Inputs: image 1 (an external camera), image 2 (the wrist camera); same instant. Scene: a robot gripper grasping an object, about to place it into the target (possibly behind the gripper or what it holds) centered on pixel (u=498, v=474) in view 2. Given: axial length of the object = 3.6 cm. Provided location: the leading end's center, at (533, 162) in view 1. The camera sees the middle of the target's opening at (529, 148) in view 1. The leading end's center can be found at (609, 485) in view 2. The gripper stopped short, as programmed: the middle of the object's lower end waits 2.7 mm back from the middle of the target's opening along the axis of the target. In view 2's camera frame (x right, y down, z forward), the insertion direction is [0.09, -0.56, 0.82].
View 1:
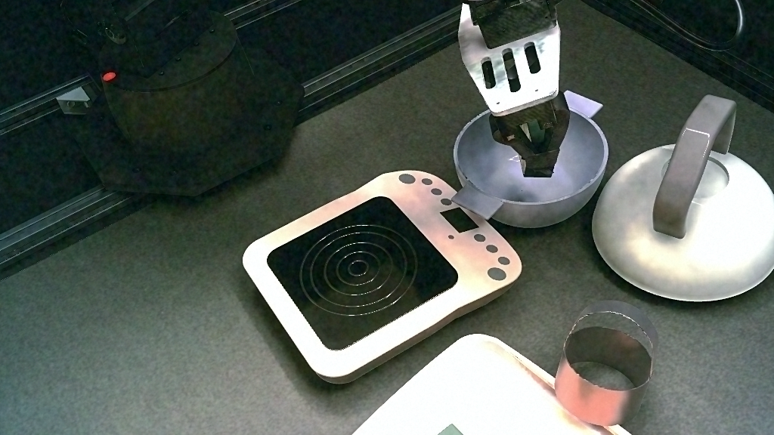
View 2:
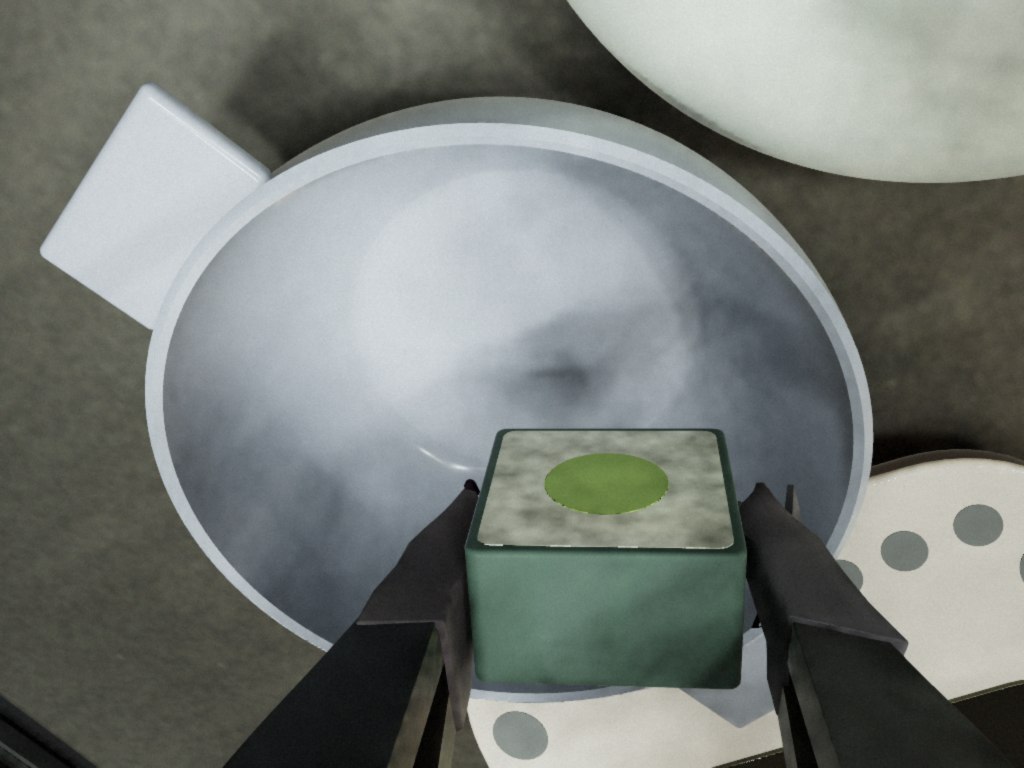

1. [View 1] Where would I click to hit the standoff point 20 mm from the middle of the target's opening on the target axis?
(529, 129)

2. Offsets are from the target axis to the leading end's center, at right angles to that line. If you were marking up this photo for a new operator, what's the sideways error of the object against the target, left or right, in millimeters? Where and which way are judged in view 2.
Right, 18.6 mm

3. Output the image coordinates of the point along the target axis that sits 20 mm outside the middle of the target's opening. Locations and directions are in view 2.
(485, 558)

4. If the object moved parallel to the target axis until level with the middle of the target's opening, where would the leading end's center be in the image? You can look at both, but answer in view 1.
(533, 164)

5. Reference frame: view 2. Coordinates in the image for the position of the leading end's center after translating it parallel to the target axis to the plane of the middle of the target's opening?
(610, 474)

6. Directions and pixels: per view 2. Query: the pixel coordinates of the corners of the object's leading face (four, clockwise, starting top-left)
(497, 426), (723, 426), (719, 542), (504, 539)

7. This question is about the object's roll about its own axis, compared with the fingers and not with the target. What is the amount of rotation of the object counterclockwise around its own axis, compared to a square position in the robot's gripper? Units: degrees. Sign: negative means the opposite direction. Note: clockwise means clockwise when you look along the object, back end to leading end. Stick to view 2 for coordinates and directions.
-0.4

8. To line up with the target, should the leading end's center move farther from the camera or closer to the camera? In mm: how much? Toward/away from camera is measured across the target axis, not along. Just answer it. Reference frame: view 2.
farther, 2.3 mm

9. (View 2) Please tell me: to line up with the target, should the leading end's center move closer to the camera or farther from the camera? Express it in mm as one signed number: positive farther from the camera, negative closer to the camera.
2.3

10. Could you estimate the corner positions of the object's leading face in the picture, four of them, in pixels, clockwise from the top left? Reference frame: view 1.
(516, 146), (543, 147), (551, 178), (523, 178)

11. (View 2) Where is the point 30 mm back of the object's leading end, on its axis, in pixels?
(605, 593)

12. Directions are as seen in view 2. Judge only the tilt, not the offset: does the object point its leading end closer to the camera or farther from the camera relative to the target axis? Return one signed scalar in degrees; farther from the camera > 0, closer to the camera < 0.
10.5

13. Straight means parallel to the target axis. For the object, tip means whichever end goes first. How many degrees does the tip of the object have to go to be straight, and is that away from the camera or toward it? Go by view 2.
10.5°, toward the camera

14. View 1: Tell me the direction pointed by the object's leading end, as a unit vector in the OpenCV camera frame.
[-0.06, 0.69, 0.72]

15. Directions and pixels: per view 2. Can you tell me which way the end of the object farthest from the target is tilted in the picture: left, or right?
Left

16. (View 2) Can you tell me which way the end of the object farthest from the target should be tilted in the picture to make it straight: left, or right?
Right

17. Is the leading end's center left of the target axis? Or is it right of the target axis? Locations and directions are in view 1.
right

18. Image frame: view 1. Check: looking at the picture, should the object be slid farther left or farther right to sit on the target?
Farther left
